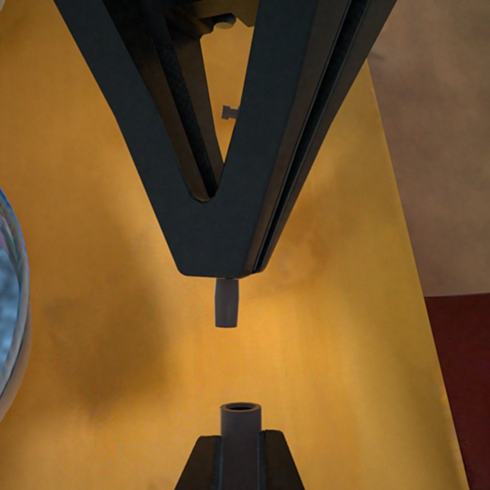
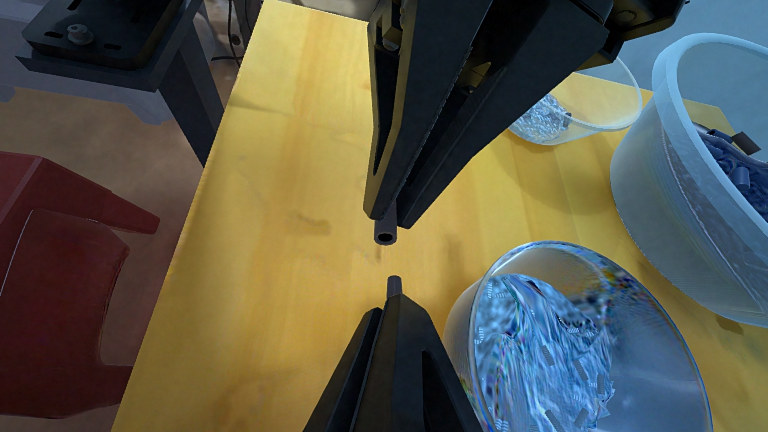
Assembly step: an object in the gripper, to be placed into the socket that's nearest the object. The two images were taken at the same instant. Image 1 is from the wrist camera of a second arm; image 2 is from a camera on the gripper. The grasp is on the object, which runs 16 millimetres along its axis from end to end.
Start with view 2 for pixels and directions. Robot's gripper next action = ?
Tilt the object's tail end 4 degrees away from the viewer, pivoting on its leading end. Shift the object 3.4 mm to the left. Then push it straight in.
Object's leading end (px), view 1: (226, 326)
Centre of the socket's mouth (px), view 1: (240, 407)
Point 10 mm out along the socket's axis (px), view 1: (240, 357)
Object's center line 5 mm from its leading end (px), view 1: (226, 302)
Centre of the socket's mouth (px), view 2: (385, 238)
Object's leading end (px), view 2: (394, 279)
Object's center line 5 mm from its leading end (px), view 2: (394, 292)
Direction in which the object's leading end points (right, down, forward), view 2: [0.01, -0.70, 0.72]
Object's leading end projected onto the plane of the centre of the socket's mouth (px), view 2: (394, 238)
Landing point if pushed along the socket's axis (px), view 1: (225, 408)
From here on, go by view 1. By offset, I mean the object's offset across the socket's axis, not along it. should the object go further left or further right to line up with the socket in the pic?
further right
